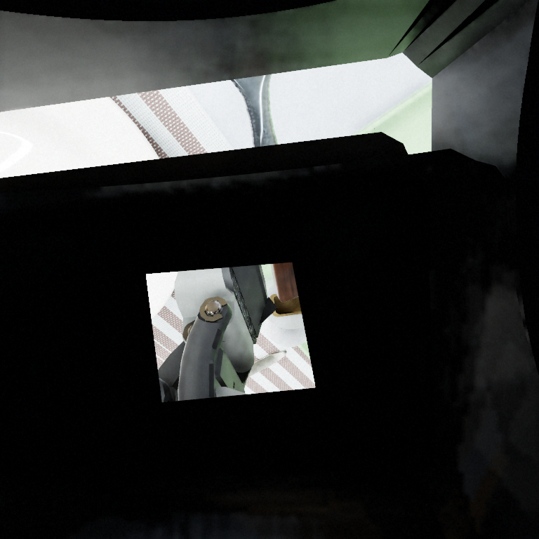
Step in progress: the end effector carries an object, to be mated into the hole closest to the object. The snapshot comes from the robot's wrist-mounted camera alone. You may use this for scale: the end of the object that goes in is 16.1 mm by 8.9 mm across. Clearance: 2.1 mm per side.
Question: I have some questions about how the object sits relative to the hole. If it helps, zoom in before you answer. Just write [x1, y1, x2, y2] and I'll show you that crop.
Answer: [240, 230, 340, 330]
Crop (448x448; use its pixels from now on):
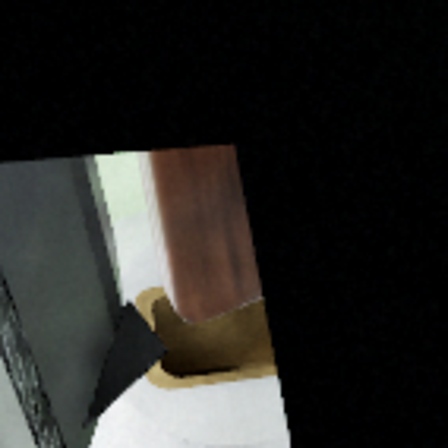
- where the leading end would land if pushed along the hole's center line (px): [222, 311]
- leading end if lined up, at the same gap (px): [228, 305]

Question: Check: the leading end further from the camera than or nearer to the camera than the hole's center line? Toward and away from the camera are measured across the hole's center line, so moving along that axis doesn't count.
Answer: further

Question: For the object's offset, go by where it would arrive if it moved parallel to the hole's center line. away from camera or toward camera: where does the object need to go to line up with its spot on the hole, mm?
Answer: toward camera, 2.8 mm
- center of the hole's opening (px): [226, 329]

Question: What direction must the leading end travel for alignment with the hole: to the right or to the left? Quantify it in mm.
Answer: 0.7 mm right
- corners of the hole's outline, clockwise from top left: [149, 297], [287, 279], [305, 361], [162, 380]
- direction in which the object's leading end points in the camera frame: [0.13, 0.50, 0.86]
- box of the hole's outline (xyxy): [149, 279, 305, 380]

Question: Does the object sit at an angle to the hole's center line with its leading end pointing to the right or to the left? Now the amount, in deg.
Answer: 6° right

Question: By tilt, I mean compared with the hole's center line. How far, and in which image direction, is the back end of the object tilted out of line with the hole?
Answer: 6° to the left

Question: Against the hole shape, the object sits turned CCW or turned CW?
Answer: CCW

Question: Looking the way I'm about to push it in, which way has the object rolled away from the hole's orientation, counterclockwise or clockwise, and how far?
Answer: Counterclockwise, 14°.
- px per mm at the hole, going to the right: 7.0

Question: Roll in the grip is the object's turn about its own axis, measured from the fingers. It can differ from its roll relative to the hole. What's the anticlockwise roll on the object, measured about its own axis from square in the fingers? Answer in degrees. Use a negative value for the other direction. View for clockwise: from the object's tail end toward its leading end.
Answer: +19
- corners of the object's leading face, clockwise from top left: [168, 281], [256, 245], [280, 293], [191, 331]
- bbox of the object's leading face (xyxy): [168, 245, 280, 331]

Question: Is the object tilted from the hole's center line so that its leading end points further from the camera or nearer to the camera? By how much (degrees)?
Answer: 1° further
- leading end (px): [224, 287]

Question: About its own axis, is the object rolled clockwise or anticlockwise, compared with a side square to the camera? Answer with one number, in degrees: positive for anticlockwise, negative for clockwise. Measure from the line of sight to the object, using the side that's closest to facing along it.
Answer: +15
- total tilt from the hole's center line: 6°
